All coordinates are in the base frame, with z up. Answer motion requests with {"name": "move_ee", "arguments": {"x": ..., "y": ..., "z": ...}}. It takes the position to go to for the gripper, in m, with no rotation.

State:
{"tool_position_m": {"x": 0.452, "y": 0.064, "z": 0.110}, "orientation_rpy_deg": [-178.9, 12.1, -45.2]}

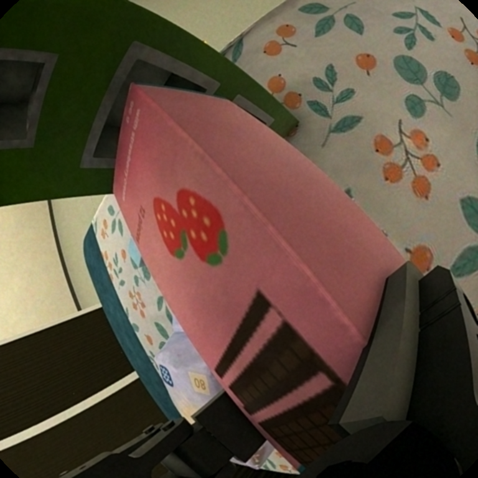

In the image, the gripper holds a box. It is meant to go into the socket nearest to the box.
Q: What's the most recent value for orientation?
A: [-178.9, 12.1, -45.2]

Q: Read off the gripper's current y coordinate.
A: 0.064 m
